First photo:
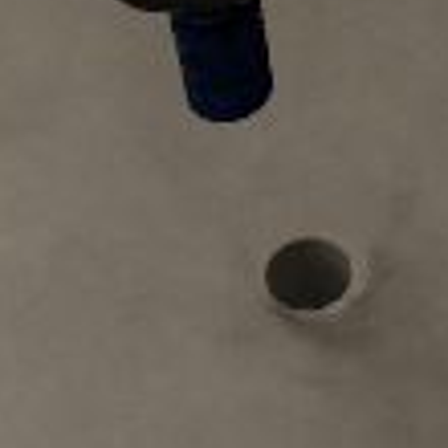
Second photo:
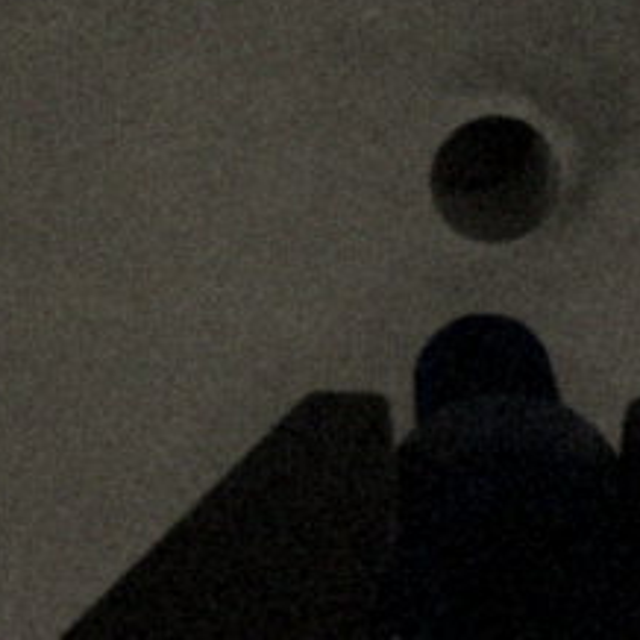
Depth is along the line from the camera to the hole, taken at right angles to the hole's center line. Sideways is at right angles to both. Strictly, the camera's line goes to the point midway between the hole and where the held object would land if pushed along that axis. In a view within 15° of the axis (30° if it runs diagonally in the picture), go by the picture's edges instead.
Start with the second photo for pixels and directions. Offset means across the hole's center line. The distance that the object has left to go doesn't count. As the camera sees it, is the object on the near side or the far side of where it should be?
the far side

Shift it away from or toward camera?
Toward

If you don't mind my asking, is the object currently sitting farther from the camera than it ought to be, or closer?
farther

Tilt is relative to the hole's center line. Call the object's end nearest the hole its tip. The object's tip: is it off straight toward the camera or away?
Away, by 2°.

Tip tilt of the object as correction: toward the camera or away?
As correction, the tip should be tilted 2° toward the camera.

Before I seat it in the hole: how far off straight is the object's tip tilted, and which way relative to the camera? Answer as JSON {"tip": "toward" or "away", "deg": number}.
{"tip": "away", "deg": 2}

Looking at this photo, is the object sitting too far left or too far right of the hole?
It's sitting too far left.

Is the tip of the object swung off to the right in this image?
Yes.

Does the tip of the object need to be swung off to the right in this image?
No.
